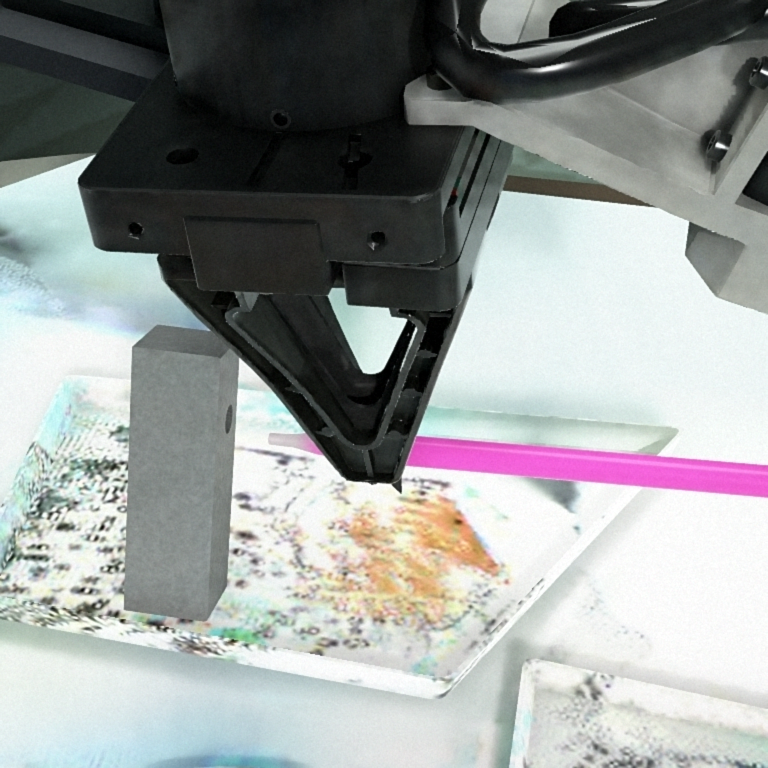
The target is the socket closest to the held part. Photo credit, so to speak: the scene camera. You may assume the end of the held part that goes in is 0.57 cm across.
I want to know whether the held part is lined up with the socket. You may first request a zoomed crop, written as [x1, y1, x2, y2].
[180, 360, 310, 490]
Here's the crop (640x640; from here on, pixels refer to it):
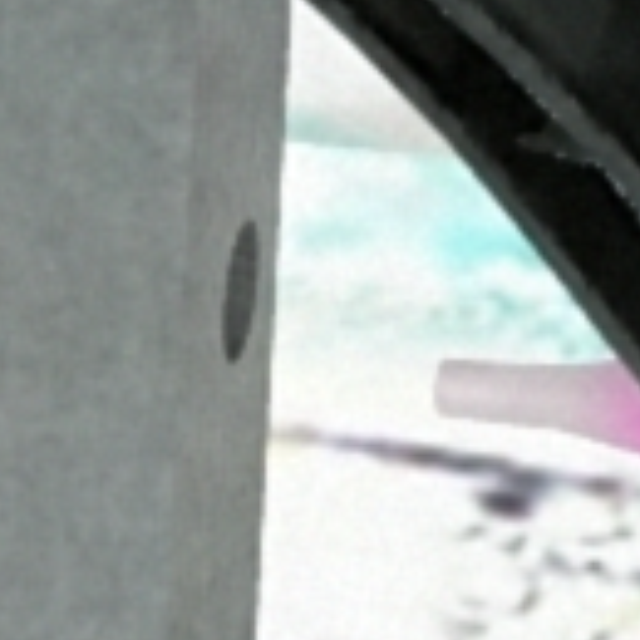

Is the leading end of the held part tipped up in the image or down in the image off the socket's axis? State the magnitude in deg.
Down, 2°

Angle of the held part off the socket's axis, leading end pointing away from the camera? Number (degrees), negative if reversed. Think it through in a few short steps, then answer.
If it were straight, the held part would be seen about 79° from end-on
It's seen about 73° from end-on
Its rear end leans 79 - 73 = 6° closer to the camera, so its leading end points farther from the camera
=> 6

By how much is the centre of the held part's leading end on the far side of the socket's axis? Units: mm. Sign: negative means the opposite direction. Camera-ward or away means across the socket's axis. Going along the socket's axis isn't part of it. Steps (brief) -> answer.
Leading end at [442, 387], socket at [241, 291]
Gap along the axis ≈ 9.7 mm
Pushed straight in, it lands at [244, 362]
Its miss has a component of 12.2 px farther from the camera
Scale that way ≈ 4.45 px/mm
Offset = 12.2 / 4.45 = 2.7 mm
=> 2.7
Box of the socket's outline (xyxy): [222, 218, 259, 364]
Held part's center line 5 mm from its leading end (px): [542, 396]
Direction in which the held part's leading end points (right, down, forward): [-0.97, -0.07, 0.22]
